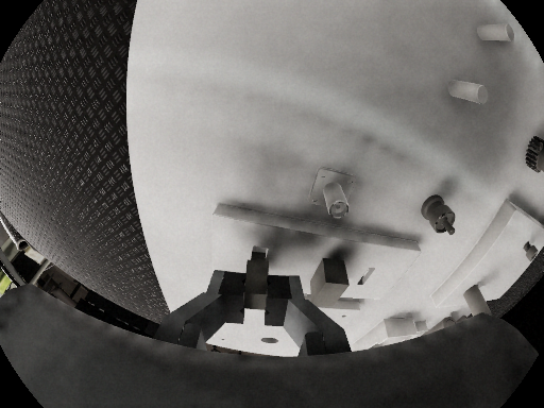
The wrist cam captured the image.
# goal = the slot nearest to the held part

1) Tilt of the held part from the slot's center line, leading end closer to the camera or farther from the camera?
farther
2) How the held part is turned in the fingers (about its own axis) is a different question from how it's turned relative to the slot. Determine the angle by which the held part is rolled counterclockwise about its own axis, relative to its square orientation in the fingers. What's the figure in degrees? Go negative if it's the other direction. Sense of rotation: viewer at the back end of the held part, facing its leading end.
-0.4
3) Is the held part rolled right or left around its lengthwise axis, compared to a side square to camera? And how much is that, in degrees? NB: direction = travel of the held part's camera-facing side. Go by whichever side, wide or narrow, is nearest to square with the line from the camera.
0.6° left
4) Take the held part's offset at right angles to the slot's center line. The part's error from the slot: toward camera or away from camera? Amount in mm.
Away from camera, 2 mm.
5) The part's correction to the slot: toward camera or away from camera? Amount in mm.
Toward camera, 2 mm.
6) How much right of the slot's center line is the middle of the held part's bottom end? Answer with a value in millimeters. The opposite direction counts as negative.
0
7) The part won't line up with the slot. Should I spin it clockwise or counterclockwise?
Spin it 6.4° clockwise.
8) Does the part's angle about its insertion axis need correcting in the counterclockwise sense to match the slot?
No.
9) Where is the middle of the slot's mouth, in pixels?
(257, 259)
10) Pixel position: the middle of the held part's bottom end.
(257, 266)
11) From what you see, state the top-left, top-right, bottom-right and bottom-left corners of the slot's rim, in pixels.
(253, 245), (268, 248), (262, 272), (248, 269)
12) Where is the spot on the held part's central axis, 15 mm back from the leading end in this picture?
(256, 285)
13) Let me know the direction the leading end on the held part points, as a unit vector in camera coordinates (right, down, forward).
[-0.01, -0.33, 0.94]
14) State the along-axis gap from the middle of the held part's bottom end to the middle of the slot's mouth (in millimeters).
3
